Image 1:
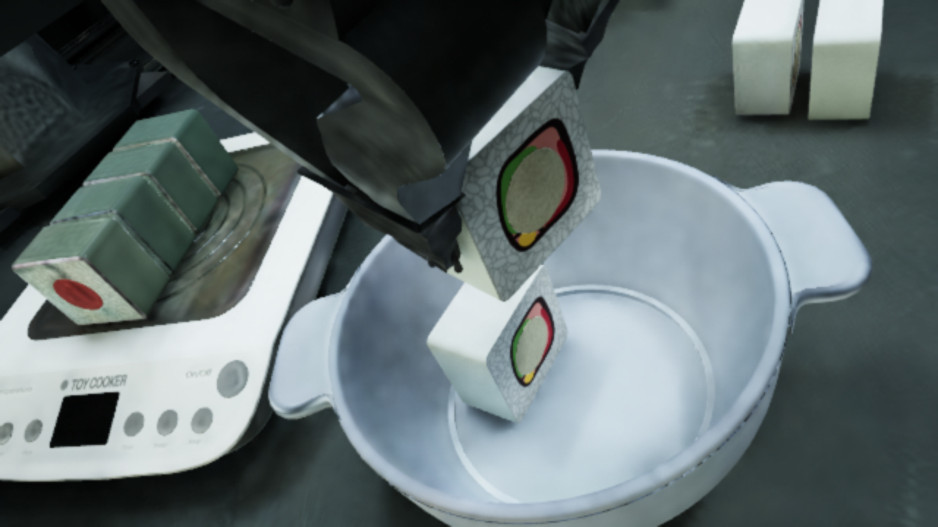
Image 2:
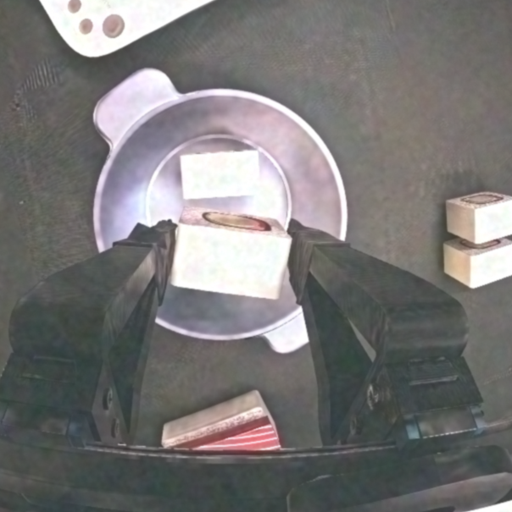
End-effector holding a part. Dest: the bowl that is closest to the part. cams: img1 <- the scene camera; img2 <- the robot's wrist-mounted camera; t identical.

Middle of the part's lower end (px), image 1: (521, 235)
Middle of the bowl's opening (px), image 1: (535, 291)
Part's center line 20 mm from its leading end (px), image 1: (498, 172)
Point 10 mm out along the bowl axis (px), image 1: (525, 266)
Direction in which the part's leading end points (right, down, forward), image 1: [0.31, 0.66, 0.68]
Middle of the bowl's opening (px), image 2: (223, 222)
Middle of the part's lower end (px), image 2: (226, 237)
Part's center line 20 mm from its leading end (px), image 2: (229, 250)
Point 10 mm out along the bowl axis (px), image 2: (224, 226)
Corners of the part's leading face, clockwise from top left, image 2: (184, 205), (275, 218), (266, 268), (177, 255)
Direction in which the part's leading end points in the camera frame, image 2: [0.03, -0.16, 0.99]
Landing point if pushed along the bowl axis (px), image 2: (223, 226)
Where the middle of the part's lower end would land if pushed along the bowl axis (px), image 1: (542, 292)
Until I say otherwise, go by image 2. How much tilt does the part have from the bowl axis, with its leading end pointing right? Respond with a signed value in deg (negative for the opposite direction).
0
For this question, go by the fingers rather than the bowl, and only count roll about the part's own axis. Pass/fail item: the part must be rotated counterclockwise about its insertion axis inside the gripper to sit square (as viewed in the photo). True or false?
True
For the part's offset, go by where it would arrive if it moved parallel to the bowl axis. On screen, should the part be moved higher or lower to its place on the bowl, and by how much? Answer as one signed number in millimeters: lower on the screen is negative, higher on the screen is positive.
+2.2 mm
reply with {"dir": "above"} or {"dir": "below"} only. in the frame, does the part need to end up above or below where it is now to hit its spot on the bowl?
{"dir": "above"}
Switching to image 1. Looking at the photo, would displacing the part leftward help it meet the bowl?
Yes
